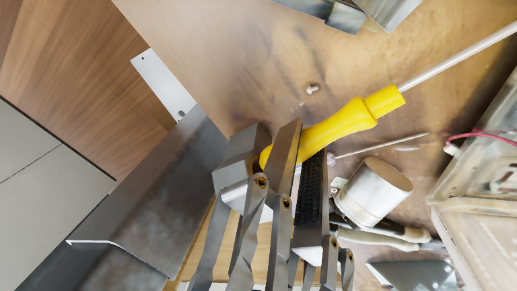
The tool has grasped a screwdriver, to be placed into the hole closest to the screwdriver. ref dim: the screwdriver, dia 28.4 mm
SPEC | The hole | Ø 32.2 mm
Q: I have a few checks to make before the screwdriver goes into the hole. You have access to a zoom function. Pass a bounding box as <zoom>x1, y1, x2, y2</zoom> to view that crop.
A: <zoom>230, 80, 380, 230</zoom>
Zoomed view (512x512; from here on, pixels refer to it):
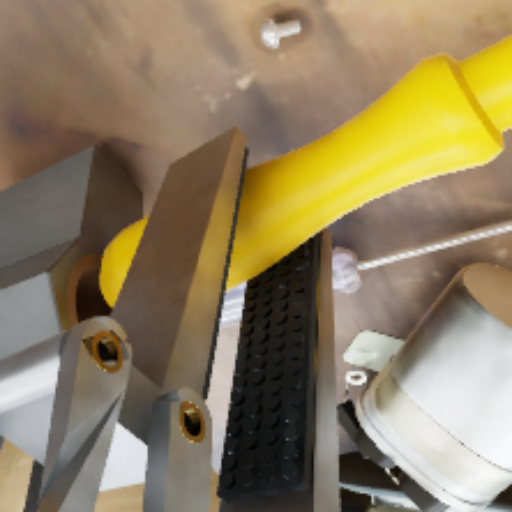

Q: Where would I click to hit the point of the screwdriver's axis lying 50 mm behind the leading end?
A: (258, 213)

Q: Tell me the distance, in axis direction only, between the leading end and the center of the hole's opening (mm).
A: 1 mm

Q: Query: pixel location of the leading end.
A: (117, 290)

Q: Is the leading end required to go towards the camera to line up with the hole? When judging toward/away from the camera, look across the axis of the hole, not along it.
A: yes

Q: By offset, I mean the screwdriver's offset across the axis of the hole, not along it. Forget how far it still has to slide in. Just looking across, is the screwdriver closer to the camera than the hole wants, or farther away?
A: farther away

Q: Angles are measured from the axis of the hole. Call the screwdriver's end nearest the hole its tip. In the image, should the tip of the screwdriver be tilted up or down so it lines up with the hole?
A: up

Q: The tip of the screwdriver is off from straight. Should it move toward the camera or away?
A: toward

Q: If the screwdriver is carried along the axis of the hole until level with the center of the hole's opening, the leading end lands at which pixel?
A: (113, 291)

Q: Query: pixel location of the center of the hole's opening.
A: (111, 320)

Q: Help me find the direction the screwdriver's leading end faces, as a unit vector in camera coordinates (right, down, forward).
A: [-0.69, 0.44, 0.58]
